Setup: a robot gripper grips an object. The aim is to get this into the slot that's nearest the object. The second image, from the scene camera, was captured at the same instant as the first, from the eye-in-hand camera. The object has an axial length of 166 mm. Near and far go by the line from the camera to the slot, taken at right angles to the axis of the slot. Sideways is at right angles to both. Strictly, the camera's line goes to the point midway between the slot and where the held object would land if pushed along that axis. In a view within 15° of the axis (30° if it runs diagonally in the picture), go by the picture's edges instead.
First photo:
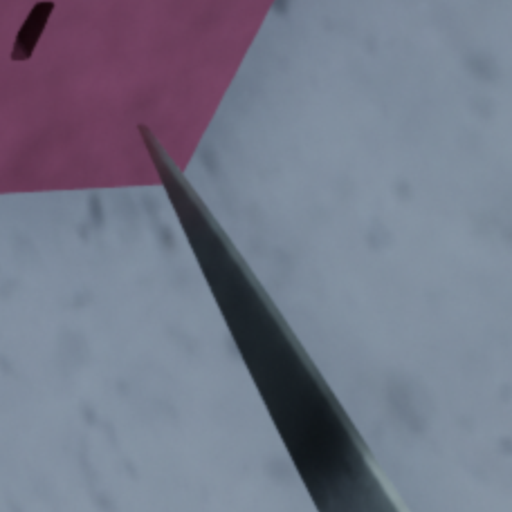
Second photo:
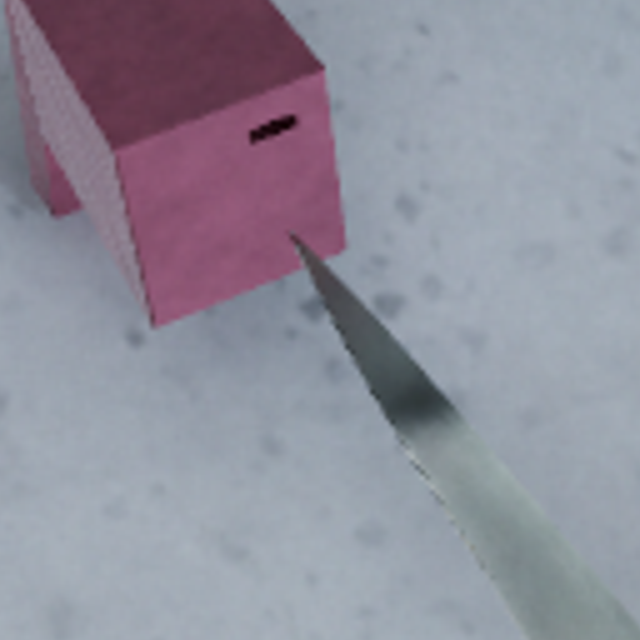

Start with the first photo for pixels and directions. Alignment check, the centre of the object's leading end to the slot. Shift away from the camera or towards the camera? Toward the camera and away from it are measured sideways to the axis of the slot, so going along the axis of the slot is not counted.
Towards

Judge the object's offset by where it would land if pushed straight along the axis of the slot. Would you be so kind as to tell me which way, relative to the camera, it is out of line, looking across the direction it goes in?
Away from the camera

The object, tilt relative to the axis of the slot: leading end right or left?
Right

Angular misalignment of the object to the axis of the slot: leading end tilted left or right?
Right

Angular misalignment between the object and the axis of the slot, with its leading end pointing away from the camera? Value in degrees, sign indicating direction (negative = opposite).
3

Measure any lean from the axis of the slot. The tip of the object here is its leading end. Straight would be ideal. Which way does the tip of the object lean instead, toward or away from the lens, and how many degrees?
Away from the lens, 3°

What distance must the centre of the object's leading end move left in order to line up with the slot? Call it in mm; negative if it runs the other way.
2.9

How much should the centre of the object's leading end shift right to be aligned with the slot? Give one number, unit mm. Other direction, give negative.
-2.9
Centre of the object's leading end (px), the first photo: (141, 124)
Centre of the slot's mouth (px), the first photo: (30, 31)
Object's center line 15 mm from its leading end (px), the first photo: (231, 285)
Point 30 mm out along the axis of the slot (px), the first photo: (241, 359)
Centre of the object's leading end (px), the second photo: (288, 229)
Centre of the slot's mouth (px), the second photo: (273, 128)
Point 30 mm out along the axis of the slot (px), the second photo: (417, 324)
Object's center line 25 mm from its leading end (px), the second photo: (401, 388)
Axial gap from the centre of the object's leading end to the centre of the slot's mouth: 7.1 mm
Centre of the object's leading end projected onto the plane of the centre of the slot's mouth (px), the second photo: (258, 186)
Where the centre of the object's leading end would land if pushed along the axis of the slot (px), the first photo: (96, 57)

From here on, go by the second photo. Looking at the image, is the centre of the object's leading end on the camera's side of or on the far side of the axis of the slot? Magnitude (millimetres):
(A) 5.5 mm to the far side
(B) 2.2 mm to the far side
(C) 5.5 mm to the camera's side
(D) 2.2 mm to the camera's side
A

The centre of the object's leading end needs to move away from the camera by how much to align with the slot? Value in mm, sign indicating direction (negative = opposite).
-5.5
